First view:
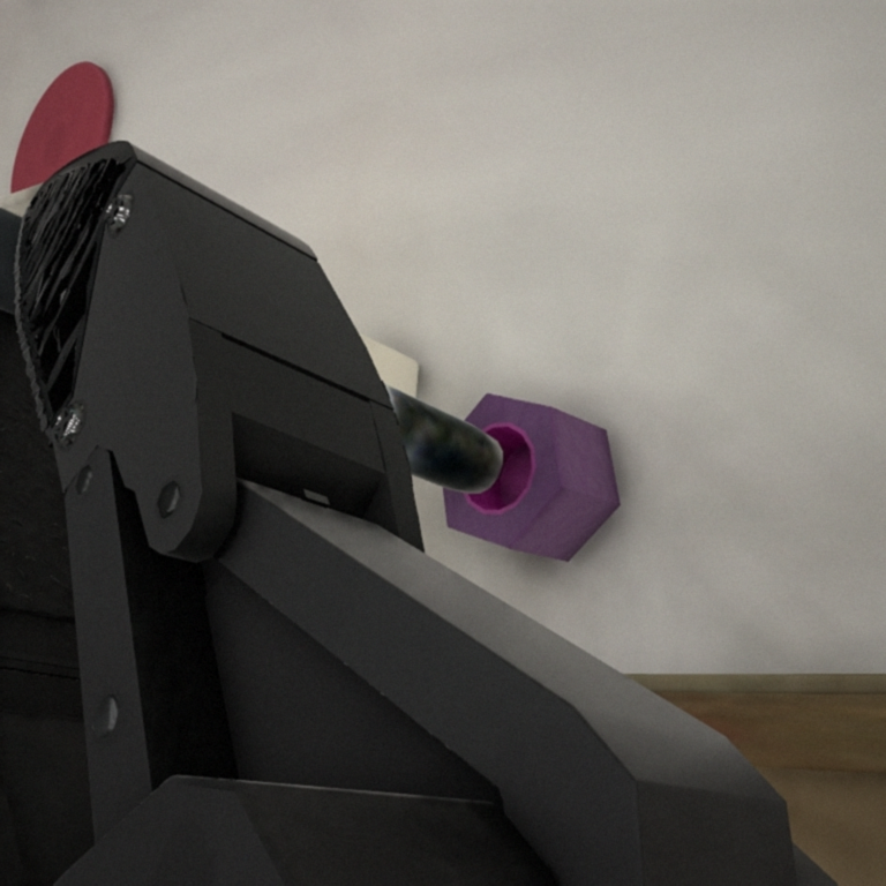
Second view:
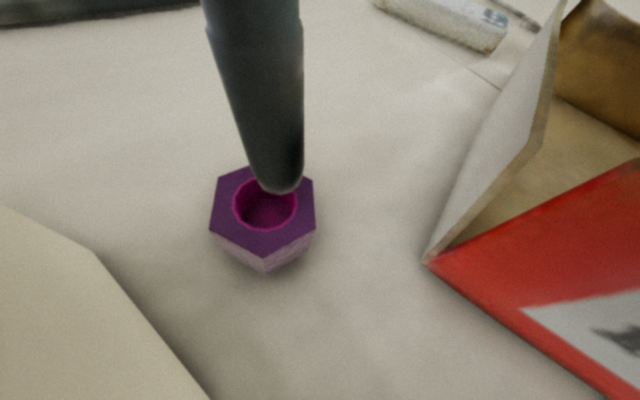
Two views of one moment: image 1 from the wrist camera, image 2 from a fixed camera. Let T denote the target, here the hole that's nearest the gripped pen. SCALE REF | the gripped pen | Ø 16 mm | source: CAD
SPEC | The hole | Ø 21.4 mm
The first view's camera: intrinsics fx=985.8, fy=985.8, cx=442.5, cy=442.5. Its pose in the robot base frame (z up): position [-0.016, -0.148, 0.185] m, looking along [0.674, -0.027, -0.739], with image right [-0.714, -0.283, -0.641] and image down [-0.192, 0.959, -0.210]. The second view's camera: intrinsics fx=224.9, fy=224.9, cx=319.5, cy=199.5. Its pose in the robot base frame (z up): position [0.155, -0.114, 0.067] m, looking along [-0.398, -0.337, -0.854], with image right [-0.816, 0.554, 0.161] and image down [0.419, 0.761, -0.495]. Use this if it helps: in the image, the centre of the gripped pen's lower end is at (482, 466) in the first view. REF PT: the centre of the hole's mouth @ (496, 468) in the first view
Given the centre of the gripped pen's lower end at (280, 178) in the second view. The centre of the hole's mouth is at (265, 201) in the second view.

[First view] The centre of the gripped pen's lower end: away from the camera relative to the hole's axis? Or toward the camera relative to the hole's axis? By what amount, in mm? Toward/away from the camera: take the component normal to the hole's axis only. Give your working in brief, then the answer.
The first view: leading end at (482, 466), hole at (496, 468)
The second view: leading end at (280, 178), hole at (265, 201)
Let g be the gap along the axis, d the offset away from the first view's camera, and s the offset downward in the first view
s ≈ 0.6 mm
In the first view it looks 3.3 mm out along the axis: 0.63 g + 0.78 d = 3.3
In the second view it looks 5.3 mm across the axis (right is positive): -0.93 d + 0.37 s = 5.3
Solving: g = 12.0 mm, d = -5.5 mm
So: toward, 5.5 mm

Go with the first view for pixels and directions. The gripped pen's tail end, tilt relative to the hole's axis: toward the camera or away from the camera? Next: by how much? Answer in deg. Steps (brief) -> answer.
Leading end at (482, 466)
20 mm back along its center line: (424, 441)
If it were straight, that would be at (427, 448)
The difference has a component of 5.5 px away from the camera
At about 3.28 px/mm, that's 5.5 / 3.28 = 1.7 mm
Its tail end leans asin(1.7 / 20) = 5° that way, so its leading end points toward the camera
So: away, 5°

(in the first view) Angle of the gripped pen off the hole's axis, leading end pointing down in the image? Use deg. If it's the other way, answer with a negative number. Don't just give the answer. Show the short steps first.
Leading end at (482, 466)
20 mm back along its center line: (424, 441)
If it were straight, that would be at (427, 448)
The difference has a component of 6.6 px up in the image
At about 4.51 px/mm, that's 6.6 / 4.51 = 1.5 mm
Its tail end leans asin(1.5 / 20) = 4° that way, so its leading end points down in the image
So: 4
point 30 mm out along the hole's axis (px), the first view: (416, 442)
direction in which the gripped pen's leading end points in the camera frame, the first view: [0.67, 0.30, 0.68]
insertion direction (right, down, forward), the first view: [0.64, 0.21, 0.74]
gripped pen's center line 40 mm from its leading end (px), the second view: (257, 41)
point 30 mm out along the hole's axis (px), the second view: (260, 142)
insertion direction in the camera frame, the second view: [-0.16, 0.50, 0.85]
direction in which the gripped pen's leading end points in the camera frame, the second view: [-0.05, 0.52, 0.86]
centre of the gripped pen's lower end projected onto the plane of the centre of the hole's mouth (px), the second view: (279, 196)
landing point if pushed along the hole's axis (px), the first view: (512, 475)

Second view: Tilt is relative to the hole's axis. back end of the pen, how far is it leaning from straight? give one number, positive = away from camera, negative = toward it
+2°

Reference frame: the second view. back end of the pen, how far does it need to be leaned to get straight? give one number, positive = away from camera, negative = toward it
-2°
